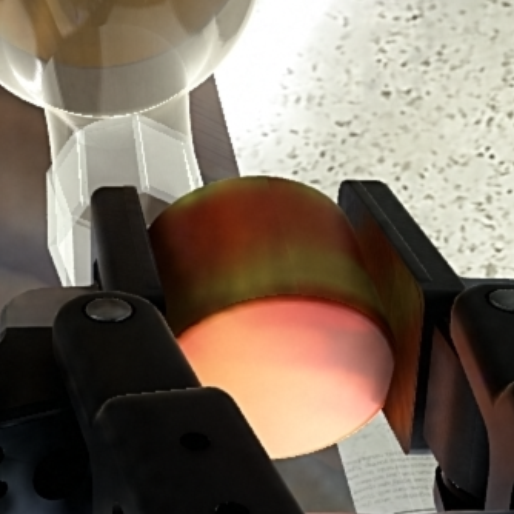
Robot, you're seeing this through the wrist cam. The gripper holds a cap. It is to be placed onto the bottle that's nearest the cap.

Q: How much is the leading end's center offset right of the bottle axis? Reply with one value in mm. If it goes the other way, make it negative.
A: 15.7
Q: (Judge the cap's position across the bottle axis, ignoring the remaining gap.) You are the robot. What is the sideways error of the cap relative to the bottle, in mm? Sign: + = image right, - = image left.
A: +15.7 mm
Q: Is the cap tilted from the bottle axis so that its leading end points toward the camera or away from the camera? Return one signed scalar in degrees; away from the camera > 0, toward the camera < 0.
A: -4
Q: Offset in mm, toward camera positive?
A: 3.6 mm
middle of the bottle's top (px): (133,253)
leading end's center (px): (244,255)
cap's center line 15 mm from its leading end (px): (263,337)
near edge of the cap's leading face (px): (233,173)
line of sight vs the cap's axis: 45°
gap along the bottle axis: 8.6 mm
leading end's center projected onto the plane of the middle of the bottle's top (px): (235,217)
